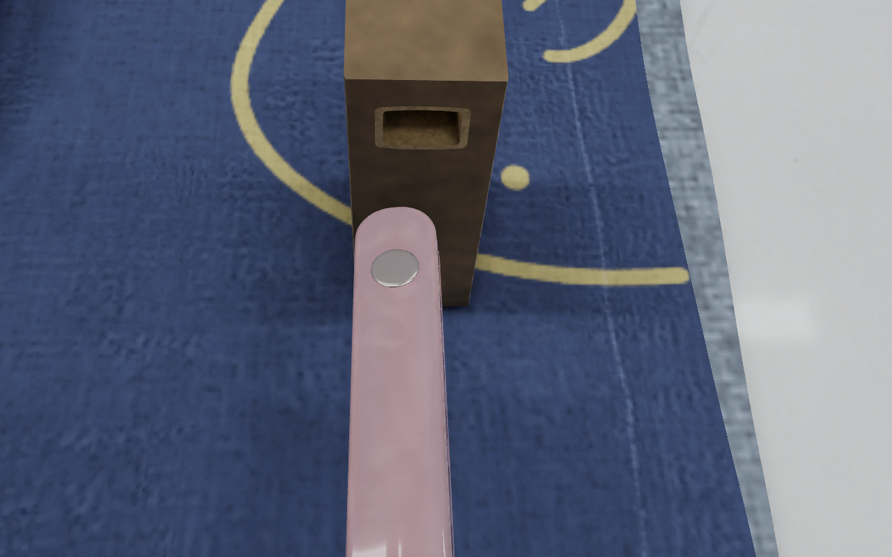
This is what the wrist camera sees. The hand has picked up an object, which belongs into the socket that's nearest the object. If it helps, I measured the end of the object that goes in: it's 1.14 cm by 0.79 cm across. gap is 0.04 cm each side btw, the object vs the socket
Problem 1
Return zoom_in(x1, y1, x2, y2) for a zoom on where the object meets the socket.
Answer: zoom_in(210, 0, 670, 460)
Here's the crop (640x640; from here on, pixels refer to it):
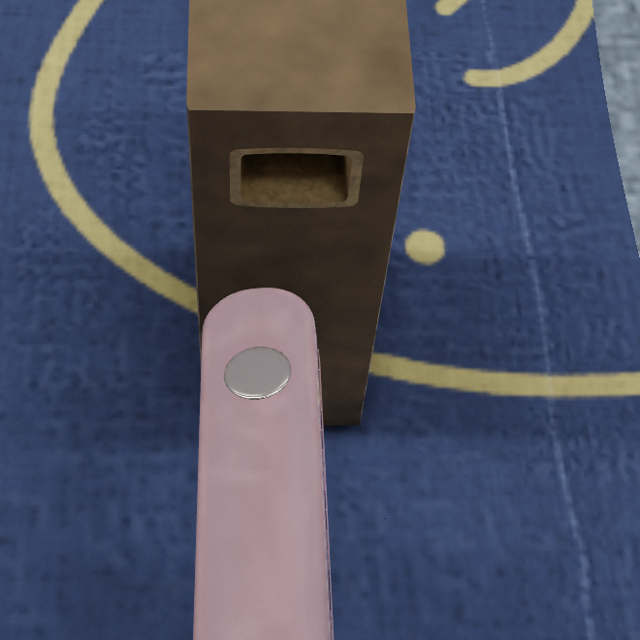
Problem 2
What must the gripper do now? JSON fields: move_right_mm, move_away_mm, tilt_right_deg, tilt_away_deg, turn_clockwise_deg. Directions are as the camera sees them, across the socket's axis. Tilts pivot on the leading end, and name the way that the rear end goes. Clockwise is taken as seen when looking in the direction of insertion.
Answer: {"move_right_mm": 3.9, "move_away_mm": 0.5, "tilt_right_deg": 0, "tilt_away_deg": 8, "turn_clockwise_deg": 8}
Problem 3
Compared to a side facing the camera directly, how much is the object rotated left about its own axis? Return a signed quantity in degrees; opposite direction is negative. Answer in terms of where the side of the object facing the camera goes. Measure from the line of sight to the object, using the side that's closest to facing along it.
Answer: 7
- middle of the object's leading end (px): [261, 308]
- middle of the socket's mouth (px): [295, 178]
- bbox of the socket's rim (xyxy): [240, 152, 352, 203]
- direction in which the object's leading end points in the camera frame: [-0.04, -0.79, 0.61]
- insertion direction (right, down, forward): [-0.04, -0.87, 0.49]
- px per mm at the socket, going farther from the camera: 5.7
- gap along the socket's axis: 17.6 mm
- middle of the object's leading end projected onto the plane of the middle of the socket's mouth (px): [260, 176]
